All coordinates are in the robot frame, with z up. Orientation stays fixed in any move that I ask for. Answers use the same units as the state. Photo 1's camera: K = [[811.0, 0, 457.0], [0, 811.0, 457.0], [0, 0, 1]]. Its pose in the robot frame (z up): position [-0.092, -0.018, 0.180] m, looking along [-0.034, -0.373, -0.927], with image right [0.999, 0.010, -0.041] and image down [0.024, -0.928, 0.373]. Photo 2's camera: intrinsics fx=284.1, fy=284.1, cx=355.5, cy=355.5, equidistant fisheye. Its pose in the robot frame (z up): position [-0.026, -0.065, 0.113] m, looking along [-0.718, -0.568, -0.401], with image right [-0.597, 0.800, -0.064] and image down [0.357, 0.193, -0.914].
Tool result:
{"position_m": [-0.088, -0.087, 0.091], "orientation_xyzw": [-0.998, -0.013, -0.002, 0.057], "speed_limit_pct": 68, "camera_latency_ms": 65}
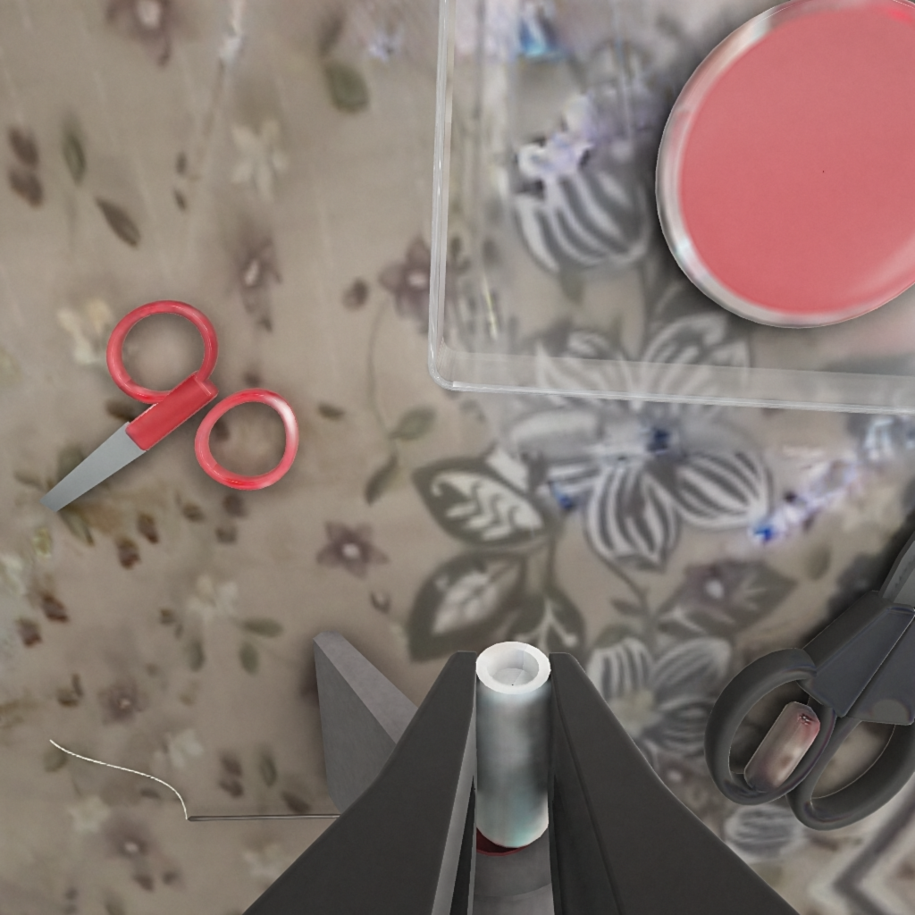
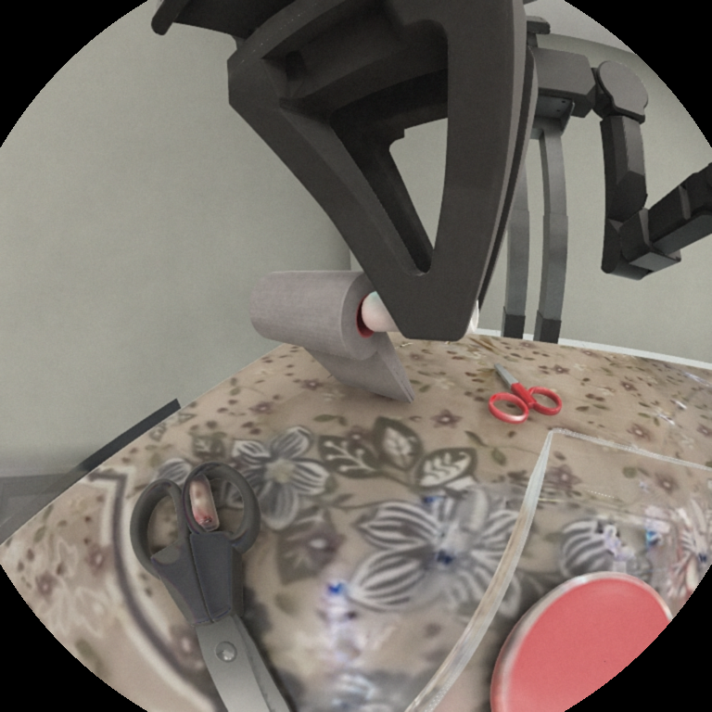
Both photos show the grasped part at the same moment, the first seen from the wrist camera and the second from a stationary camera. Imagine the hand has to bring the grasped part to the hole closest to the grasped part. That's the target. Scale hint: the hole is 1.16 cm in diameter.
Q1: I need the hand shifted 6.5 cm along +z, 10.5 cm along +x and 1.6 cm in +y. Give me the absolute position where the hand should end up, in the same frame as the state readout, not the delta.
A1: [0.017, -0.071, 0.156]
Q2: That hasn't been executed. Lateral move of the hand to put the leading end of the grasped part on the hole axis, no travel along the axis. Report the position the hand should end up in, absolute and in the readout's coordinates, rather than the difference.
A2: [-0.090, -0.087, 0.089]
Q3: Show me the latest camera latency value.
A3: 65 ms
